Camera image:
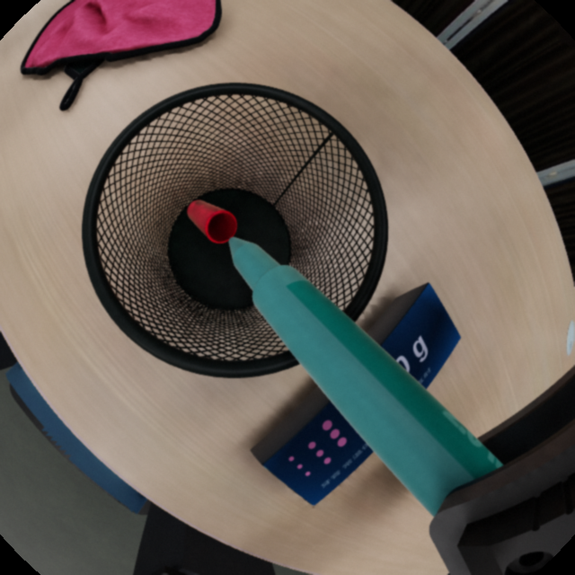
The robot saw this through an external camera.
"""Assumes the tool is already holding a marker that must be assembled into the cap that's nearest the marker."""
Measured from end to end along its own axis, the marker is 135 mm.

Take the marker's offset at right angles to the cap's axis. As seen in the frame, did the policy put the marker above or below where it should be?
Above
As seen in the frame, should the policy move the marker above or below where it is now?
Below
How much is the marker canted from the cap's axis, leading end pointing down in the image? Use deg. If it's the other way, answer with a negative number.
-6
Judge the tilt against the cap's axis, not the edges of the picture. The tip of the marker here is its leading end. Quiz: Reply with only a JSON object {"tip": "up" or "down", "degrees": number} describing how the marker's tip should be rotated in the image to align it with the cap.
{"tip": "down", "degrees": 6}
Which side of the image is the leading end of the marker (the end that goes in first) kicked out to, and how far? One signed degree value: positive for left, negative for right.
-2°
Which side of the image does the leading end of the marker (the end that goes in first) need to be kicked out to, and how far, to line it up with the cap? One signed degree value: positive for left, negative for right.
2°
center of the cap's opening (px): (221, 227)
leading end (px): (232, 240)
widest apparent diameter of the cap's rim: 29 px
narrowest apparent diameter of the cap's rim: 26 px
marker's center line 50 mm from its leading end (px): (305, 319)
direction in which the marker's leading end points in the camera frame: [-0.52, -0.53, 0.66]
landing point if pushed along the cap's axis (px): (212, 225)
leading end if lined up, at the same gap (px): (242, 241)
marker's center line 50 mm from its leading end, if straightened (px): (312, 300)
